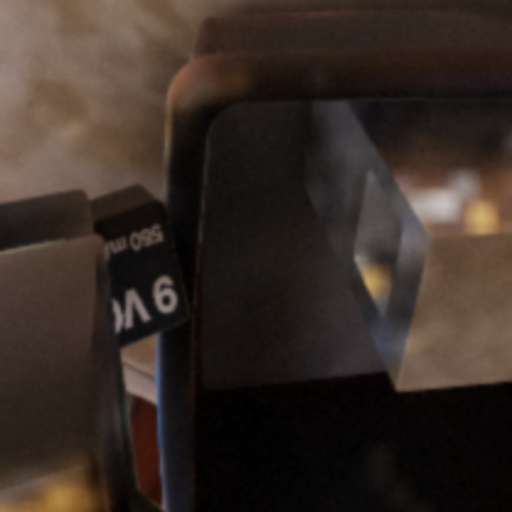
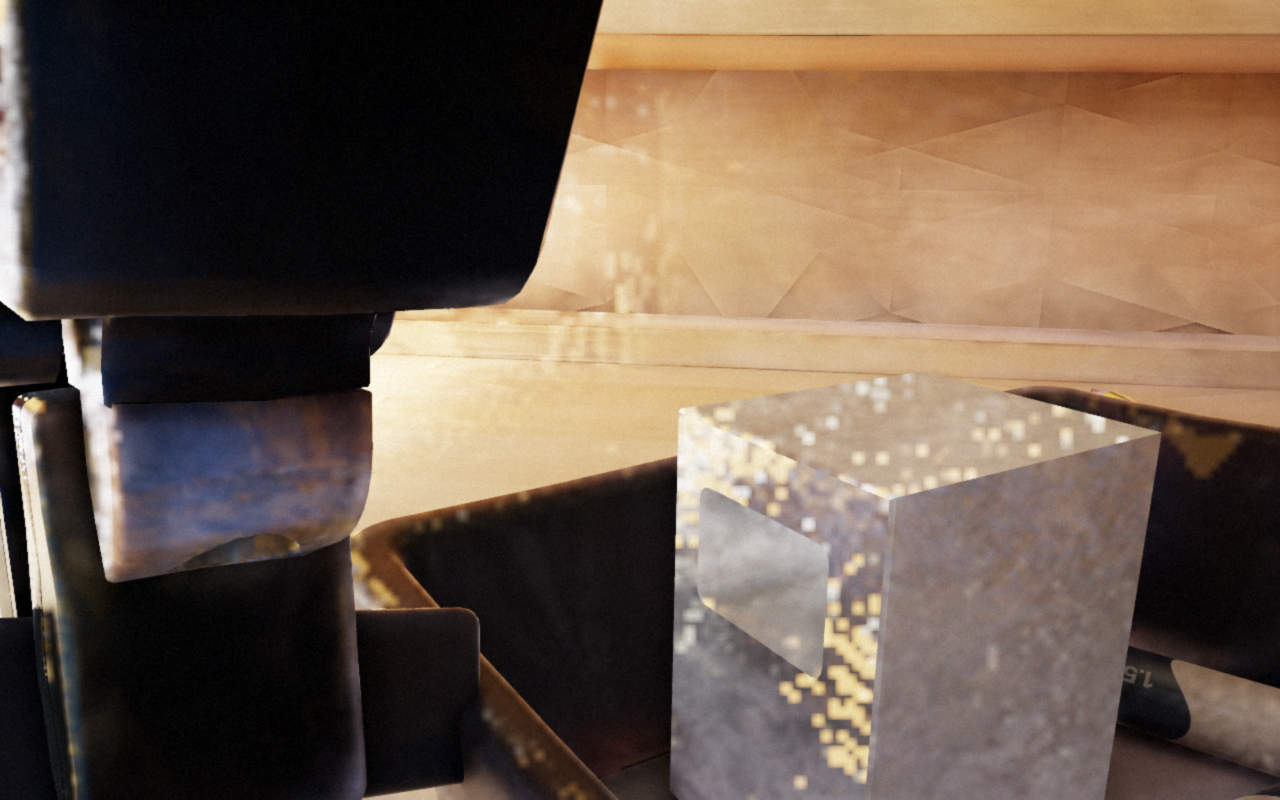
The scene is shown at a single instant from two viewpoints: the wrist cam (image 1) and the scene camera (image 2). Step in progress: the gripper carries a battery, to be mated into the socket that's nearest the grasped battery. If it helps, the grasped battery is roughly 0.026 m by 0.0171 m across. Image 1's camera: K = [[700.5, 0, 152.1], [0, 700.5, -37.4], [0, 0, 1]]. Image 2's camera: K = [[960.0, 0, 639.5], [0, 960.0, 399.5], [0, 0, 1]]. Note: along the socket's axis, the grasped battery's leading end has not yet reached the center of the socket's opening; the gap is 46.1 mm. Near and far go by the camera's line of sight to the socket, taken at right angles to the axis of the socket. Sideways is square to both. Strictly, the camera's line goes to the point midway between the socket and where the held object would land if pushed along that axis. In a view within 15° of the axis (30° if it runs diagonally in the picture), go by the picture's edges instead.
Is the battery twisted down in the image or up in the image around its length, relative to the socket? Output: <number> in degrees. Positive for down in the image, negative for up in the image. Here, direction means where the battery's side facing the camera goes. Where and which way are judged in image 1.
-24
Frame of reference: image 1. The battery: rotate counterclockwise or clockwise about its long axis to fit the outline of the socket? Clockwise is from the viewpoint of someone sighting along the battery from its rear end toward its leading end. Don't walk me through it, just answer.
Clockwise
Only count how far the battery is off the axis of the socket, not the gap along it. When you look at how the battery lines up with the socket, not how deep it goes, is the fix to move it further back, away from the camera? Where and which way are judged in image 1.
No
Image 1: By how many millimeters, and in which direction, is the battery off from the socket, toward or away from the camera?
1.8 mm away from the camera
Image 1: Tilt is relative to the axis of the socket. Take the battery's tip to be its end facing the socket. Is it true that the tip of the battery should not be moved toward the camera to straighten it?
No
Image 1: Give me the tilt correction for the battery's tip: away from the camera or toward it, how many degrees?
Toward the camera, 7°
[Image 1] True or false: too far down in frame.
False
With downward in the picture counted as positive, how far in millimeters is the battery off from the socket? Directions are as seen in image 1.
-2.1 mm
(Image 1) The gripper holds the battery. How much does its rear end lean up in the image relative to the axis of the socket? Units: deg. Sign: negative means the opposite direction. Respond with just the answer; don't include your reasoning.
-15
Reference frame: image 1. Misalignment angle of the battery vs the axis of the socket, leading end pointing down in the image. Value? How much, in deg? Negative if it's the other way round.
-15
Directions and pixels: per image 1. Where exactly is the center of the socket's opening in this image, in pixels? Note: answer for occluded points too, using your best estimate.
(376,242)
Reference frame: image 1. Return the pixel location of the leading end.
(166,247)
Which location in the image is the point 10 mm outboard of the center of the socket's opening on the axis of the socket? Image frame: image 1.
(332,245)
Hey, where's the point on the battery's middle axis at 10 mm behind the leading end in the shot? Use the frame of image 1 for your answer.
(123,263)
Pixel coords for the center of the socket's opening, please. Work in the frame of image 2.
(756,576)
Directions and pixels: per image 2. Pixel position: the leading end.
(425,689)
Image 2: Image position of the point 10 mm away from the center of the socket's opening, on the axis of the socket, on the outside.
(695,593)
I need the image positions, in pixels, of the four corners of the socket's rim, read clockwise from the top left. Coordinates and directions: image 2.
(700,483), (830,549), (821,684), (696,598)
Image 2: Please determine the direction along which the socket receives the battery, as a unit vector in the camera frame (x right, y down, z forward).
[0.85, -0.12, 0.51]
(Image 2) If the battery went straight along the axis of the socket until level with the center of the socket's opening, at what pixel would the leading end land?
(754,594)
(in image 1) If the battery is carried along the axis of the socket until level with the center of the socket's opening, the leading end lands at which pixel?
(371,232)
